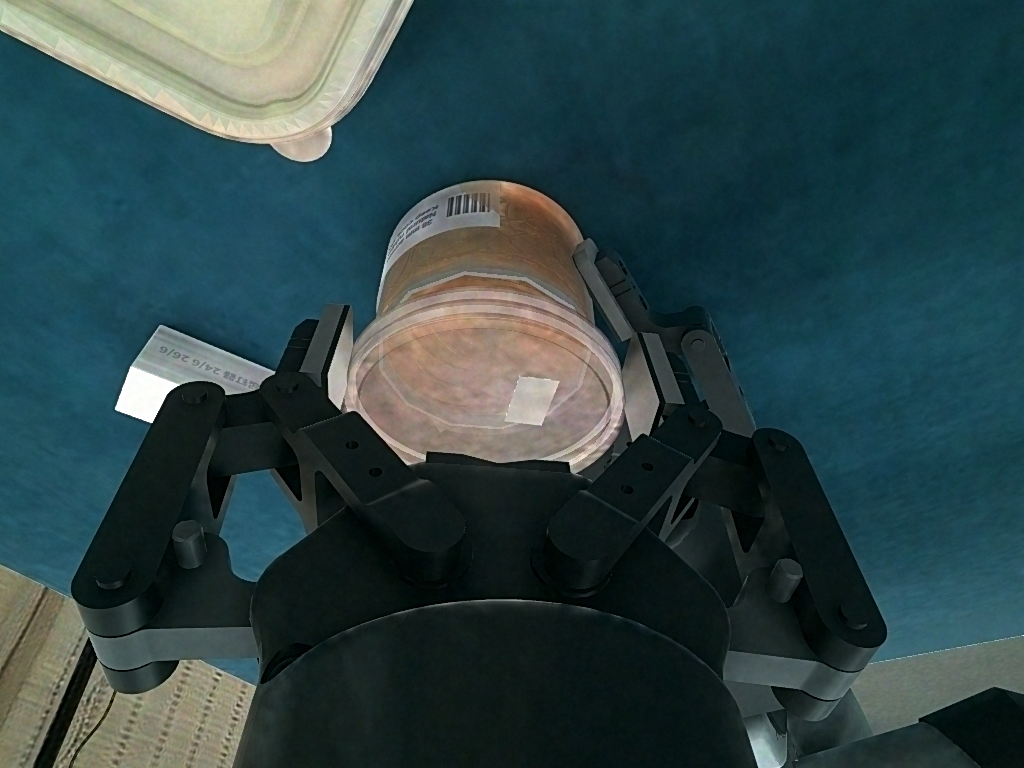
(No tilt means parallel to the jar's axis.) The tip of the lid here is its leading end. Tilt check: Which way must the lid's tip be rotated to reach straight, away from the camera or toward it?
The tip must be rotated 3.8° away from the camera.
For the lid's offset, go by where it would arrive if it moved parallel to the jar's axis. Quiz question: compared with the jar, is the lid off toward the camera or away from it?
Toward it
